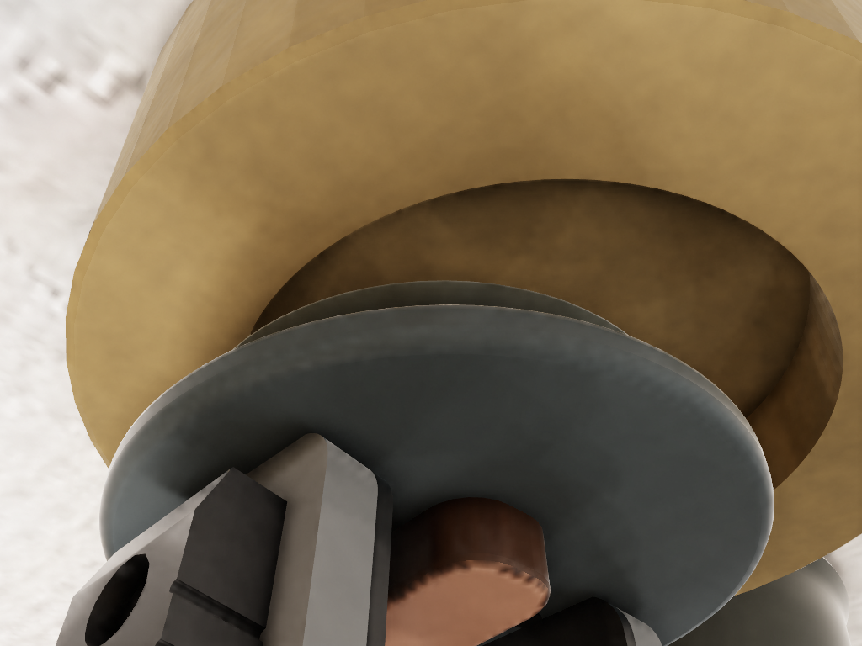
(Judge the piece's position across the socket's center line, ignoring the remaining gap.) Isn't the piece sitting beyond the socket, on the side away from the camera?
No
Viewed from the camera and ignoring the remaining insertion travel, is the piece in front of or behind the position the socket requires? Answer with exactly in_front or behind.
in_front
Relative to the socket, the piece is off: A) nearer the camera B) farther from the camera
A
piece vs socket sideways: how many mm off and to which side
10.8 mm, left
